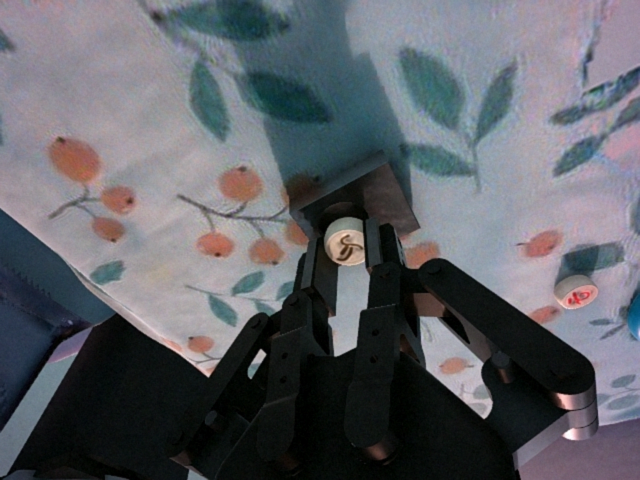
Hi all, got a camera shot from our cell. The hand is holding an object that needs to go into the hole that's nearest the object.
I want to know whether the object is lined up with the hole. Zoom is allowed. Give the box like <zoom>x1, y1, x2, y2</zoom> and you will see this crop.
<zoom>310, 170, 420, 280</zoom>
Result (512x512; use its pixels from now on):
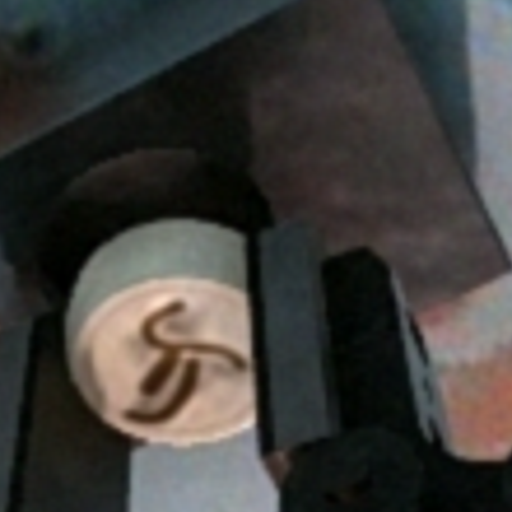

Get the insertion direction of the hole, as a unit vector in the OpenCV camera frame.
[-0.07, -0.59, 0.80]

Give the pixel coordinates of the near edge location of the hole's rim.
(133, 151)

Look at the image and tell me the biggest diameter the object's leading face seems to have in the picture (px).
217 px

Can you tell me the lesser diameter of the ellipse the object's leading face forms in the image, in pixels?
172 px

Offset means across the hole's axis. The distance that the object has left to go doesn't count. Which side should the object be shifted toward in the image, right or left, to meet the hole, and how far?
Left, 1.3 mm

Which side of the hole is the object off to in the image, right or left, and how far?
Right, 1.3 mm

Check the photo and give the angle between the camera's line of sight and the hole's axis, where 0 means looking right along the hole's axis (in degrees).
35°

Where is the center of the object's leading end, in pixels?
(179, 306)

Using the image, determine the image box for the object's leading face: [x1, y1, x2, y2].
[72, 216, 289, 389]

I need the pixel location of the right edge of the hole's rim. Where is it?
(276, 226)

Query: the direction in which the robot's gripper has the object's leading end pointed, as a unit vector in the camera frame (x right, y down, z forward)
[0.07, -0.61, 0.79]

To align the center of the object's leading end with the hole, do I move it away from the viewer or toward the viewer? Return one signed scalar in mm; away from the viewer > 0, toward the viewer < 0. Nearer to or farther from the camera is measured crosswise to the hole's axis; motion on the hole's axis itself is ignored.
-4.9

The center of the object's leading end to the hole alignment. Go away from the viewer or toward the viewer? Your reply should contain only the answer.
toward

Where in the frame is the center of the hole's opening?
(156, 254)

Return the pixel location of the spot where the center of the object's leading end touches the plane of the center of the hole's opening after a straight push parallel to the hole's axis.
(175, 286)

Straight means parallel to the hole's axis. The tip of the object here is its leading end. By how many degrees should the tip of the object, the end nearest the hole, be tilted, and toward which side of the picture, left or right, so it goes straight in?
8° to the left

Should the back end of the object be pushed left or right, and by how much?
Right, 8°

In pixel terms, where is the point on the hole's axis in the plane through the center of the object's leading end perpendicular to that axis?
(161, 274)

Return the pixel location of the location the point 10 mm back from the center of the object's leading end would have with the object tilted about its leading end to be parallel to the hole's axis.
(192, 360)
